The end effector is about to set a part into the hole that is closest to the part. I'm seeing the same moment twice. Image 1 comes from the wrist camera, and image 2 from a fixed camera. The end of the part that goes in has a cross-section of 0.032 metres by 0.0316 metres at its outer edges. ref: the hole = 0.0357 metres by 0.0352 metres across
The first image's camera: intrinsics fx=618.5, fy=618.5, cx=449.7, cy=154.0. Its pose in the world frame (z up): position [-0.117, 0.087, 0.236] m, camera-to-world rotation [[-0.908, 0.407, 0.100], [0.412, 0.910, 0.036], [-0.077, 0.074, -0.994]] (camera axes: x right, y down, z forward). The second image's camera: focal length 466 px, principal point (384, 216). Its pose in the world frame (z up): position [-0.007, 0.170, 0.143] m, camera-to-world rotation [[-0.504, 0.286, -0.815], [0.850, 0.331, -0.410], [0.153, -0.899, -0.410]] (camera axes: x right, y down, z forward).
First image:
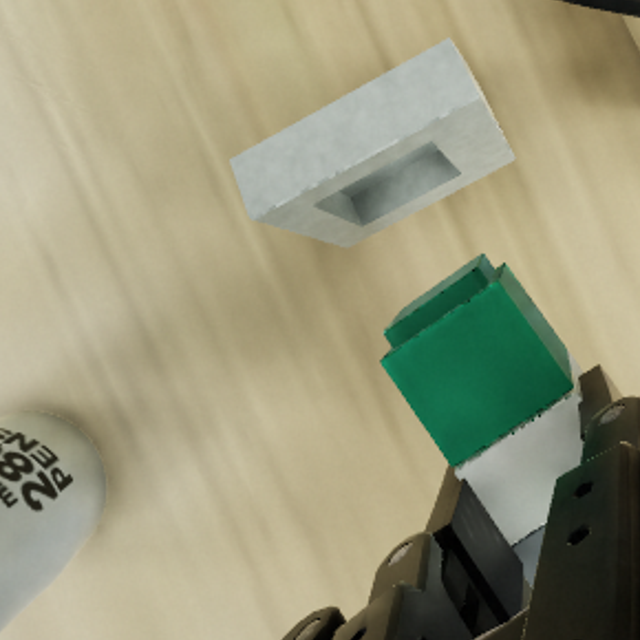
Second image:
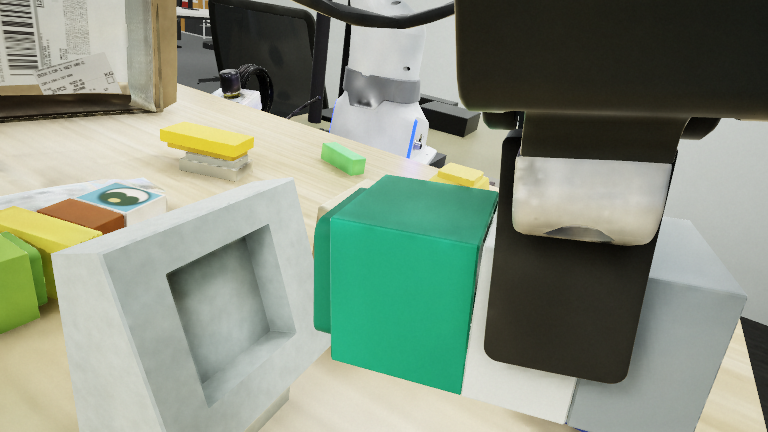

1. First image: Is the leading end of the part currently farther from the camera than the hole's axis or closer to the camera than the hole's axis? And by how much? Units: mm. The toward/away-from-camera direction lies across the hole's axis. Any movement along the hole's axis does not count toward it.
Closer, 14.0 mm
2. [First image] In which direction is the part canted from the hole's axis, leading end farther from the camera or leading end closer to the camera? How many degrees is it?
Closer, 14°
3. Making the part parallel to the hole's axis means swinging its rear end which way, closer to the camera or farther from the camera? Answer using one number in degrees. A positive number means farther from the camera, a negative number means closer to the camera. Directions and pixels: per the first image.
-14
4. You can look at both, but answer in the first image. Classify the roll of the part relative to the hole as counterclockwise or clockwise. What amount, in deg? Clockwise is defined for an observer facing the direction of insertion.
Counterclockwise, 1°
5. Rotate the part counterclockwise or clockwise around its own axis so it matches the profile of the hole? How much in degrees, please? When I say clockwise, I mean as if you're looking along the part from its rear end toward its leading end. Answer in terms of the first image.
Clockwise, 1°
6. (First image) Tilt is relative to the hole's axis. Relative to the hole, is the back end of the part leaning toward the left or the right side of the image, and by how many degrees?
Toward the right side, 11 degrees
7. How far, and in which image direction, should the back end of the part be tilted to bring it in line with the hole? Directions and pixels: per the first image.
11° to the left
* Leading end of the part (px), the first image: (435, 289)
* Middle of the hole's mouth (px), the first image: (393, 188)
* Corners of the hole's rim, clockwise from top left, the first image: (310, 206), (431, 140), (463, 173), (362, 227)
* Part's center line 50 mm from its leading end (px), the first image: (558, 467)
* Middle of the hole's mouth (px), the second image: (241, 308)
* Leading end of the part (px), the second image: (339, 254)
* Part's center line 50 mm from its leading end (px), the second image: (571, 304)
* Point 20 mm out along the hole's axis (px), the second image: (301, 312)
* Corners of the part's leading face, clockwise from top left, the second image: (312, 221), (363, 183), (358, 279), (312, 336)
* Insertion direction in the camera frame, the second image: [-0.88, 0.05, 0.48]
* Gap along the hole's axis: 33.1 mm
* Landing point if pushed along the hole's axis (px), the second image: (234, 256)
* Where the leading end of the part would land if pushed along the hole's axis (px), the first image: (384, 172)
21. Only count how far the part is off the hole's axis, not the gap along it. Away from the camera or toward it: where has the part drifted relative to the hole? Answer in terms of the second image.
Toward it
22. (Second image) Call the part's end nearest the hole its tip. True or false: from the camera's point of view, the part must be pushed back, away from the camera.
True
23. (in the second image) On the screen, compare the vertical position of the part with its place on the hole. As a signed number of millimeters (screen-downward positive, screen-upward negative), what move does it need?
+13.5 mm
